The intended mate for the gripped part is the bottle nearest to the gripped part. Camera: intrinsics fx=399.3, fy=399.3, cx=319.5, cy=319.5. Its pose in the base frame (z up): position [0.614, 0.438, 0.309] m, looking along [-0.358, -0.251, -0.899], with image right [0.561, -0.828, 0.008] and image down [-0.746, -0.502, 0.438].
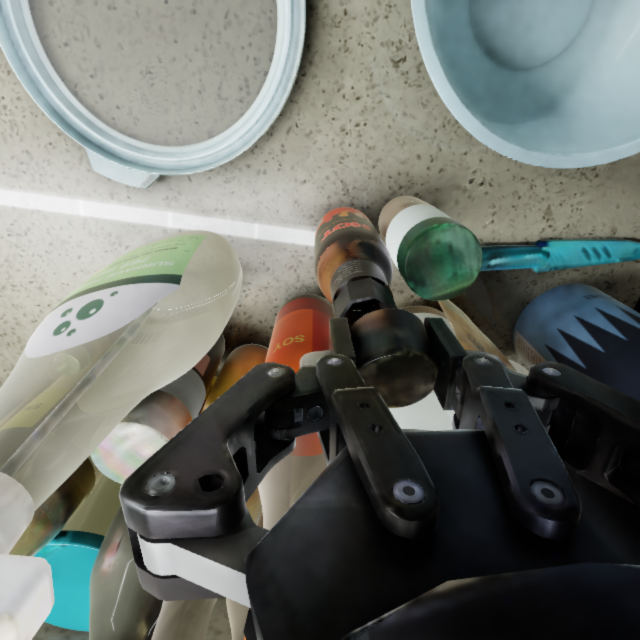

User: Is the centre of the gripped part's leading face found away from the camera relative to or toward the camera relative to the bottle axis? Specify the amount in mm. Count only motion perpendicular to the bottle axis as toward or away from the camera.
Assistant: away, 5.8 mm
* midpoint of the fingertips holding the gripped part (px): (383, 338)
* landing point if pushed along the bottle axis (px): (383, 332)
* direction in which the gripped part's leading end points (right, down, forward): [-0.01, -0.66, 0.75]
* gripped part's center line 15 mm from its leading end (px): (391, 364)
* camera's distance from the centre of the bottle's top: 17.5 cm
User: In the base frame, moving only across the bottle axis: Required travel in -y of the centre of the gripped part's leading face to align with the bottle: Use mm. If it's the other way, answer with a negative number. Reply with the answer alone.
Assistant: -7.8
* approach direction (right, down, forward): [-0.01, -0.44, 0.90]
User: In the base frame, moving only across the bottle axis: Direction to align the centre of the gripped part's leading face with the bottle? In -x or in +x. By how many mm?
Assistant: -x, 0.7 mm
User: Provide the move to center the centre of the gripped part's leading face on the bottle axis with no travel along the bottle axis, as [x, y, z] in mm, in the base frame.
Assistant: [-0.7, 7.8, 0.0]
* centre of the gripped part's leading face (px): (385, 338)
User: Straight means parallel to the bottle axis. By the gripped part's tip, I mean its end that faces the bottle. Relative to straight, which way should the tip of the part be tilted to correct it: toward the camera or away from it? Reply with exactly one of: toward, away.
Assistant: away
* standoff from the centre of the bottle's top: 5.3 mm
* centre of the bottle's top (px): (368, 324)
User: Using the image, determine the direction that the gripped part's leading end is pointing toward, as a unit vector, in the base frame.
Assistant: [0.22, 0.15, -0.96]
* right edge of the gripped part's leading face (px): (425, 329)
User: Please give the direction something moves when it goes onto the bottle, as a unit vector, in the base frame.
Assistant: [0.00, 0.00, -1.00]
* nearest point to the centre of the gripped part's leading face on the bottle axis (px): (370, 330)
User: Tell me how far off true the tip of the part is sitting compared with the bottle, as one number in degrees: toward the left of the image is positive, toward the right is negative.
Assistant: -4°
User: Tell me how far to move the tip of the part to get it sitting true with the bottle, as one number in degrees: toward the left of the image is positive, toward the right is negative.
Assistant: 4°
